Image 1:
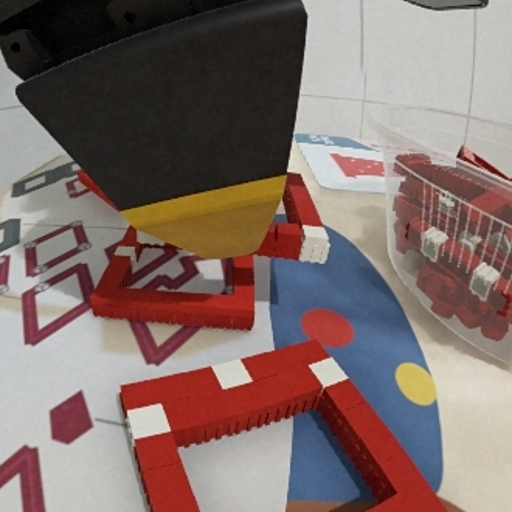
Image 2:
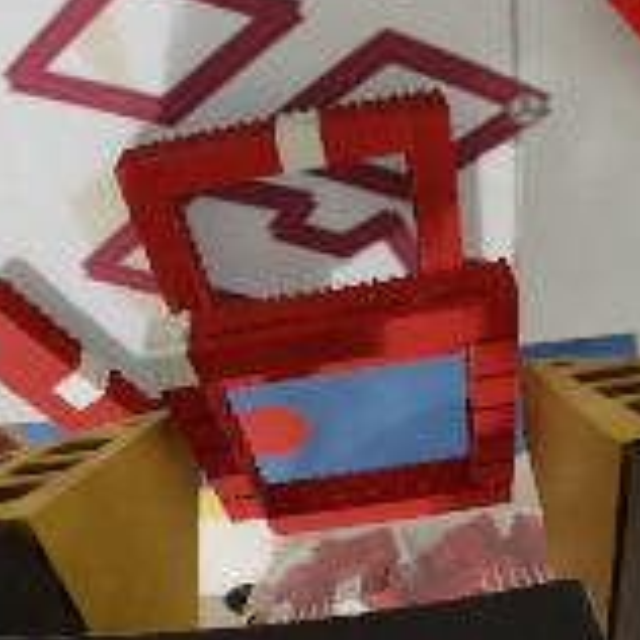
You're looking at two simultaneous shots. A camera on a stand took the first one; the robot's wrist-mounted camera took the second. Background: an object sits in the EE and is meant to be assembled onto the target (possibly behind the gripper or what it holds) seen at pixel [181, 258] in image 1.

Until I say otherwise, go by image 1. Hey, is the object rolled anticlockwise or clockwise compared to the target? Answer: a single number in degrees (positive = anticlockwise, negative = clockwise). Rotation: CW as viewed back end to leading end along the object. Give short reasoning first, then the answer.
Across its leading end, its midline runs from (151, 204) to (313, 221)
Matched to the target, that would run from (150, 205) to (313, 220)
So it's rolled about 1° clockwise
Answer: -1
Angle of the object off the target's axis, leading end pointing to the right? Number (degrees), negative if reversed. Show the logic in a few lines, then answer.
Leading end at (232, 212)
10 mm back along its center line: (234, 186)
If it were straight, that would be at (233, 185)
The difference has a component of 1.6 px to the right
At about 2.87 px/mm, that's 1.6 / 2.87 = 0.6 mm
Its back end leans asin(0.6 / 10) = 3° that way, so its leading end points to the left
Answer: -3
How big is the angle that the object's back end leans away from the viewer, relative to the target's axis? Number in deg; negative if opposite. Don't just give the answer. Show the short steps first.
If it were straight, the object would be seen about 66° from end-on
It's seen about 65° from end-on
Its back end leans 66 - 65 = 1° toward the viewer, so its leading end points away from the viewer
Answer: -1
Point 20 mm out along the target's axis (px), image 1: (180, 209)
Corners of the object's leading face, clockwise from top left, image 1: (165, 178), (303, 191), (326, 264), (131, 242)
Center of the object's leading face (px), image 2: (351, 407)
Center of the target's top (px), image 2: (307, 269)
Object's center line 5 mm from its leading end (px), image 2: (353, 430)
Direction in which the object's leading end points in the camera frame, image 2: [-0.05, -0.71, 0.71]
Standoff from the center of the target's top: 18.1 mm
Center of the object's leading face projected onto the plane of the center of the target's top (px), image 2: (346, 339)
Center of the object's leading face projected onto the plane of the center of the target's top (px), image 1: (230, 255)
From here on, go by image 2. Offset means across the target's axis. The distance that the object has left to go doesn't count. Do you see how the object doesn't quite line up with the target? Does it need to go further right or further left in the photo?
It needs to go further left.
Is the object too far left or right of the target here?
right
